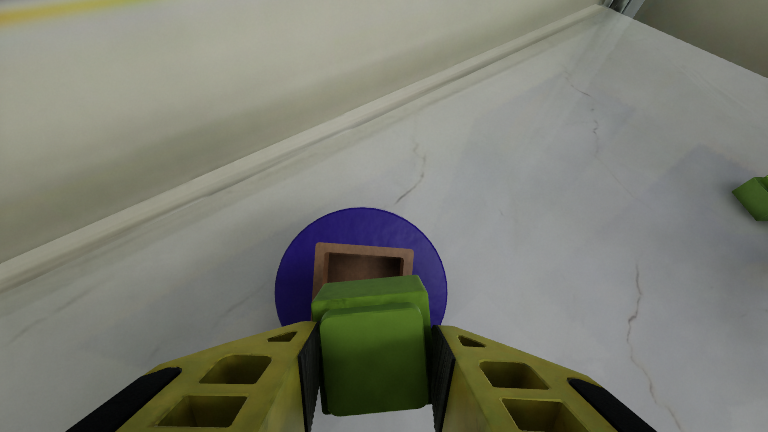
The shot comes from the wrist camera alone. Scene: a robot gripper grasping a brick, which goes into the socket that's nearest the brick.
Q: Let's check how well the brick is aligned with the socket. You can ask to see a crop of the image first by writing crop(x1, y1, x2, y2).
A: crop(260, 222, 470, 432)
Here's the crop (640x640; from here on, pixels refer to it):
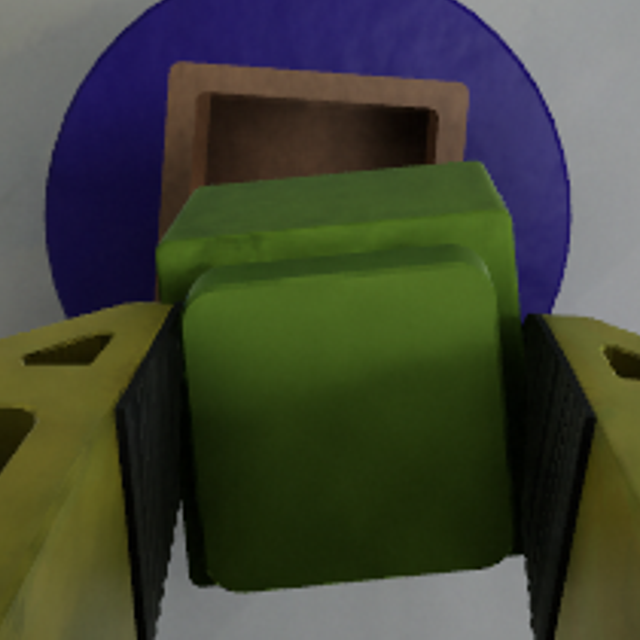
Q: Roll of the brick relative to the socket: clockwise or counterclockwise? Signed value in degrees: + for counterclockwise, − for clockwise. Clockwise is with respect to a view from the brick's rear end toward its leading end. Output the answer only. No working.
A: +10
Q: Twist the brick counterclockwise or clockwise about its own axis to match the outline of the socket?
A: Clockwise
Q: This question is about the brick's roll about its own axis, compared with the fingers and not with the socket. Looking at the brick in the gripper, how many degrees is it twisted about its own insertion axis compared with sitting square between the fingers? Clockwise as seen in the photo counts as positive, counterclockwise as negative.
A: -8°
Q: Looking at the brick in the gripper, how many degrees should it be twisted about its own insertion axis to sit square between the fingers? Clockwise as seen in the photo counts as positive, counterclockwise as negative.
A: 8°
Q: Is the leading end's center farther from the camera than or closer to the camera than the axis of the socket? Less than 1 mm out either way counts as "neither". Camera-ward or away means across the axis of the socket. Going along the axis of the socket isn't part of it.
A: Farther
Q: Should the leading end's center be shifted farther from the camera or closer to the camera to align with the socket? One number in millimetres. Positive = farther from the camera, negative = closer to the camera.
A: -2
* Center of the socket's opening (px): [309, 219]
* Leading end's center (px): [351, 316]
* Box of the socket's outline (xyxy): [180, 91, 439, 345]
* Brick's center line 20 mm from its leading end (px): [349, 406]
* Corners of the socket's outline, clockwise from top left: [196, 91], [439, 108], [420, 345], [180, 329]
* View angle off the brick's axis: 22 deg
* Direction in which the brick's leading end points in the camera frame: [-0.02, -0.05, 1.00]
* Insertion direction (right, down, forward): [-0.03, -0.06, 1.00]
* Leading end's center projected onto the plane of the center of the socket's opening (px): [352, 233]
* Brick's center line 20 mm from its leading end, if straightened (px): [351, 407]
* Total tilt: 1 deg
